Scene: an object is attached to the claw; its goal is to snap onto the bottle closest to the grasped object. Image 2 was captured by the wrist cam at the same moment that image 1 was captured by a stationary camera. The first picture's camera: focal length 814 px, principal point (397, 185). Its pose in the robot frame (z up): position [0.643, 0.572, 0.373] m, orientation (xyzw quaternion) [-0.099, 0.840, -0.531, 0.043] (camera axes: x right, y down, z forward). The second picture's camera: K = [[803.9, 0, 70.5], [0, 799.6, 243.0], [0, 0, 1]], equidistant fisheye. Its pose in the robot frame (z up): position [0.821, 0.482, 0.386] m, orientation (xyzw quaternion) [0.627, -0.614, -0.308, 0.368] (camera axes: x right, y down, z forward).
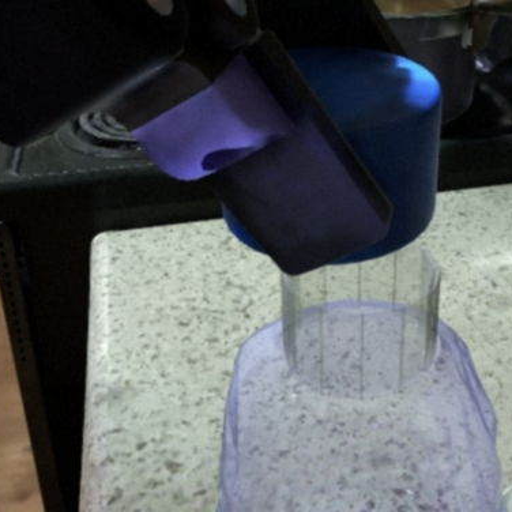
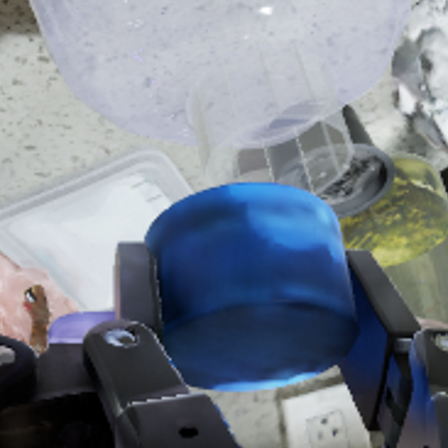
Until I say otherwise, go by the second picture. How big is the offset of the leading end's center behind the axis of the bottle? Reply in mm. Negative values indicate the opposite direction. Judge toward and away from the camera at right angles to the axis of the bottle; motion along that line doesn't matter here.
-8.3

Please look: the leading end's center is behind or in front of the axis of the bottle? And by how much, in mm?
8.3 mm in front

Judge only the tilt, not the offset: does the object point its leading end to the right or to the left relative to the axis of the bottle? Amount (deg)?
4 degrees right

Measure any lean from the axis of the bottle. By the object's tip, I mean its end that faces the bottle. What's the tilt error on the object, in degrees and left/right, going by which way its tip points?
4° right

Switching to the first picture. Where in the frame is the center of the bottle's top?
(361, 268)

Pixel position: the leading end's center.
(329, 207)

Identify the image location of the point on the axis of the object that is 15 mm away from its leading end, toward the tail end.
(328, 140)

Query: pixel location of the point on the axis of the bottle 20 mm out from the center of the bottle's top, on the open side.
(362, 188)

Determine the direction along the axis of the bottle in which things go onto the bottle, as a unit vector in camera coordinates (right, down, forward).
[-0.03, 0.90, 0.43]

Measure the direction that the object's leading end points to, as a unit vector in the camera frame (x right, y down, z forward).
[-0.03, 0.87, 0.50]

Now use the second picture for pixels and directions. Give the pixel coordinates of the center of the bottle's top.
(279, 164)

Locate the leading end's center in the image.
(241, 237)

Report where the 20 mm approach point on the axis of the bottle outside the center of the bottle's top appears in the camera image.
(298, 236)

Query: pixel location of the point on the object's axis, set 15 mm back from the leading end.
(248, 300)

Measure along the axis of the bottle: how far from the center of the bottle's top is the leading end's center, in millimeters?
22.1 mm

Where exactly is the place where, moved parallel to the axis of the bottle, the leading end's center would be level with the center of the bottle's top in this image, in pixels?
(223, 156)

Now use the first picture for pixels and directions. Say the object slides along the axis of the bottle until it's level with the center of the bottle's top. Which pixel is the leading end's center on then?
(330, 300)
